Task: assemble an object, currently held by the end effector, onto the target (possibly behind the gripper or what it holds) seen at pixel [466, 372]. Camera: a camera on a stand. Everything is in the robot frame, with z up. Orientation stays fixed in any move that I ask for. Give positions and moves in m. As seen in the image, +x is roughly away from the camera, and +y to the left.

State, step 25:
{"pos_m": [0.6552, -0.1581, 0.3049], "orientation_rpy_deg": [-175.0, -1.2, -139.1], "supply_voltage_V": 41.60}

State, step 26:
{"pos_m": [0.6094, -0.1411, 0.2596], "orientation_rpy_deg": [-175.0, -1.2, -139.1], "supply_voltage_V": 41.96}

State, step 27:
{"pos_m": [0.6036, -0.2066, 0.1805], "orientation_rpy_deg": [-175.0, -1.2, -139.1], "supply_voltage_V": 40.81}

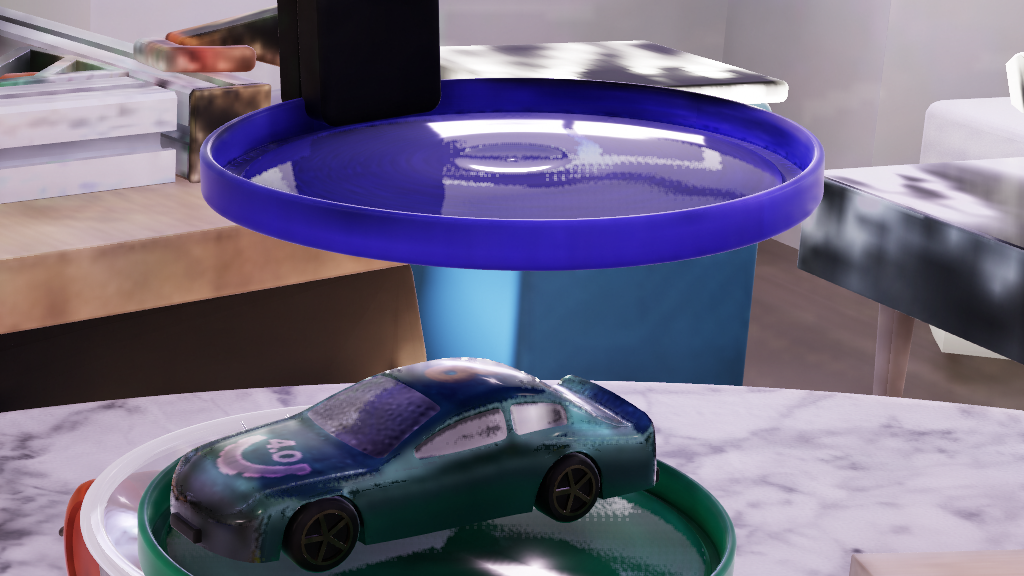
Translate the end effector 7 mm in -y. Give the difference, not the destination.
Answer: [0.0000, -0.0070, 0.0000]
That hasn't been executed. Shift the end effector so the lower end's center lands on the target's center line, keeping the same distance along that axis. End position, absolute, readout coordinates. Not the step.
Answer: [0.5940, -0.2030, 0.1805]
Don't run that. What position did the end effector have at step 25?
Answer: [0.6552, -0.1581, 0.3049]
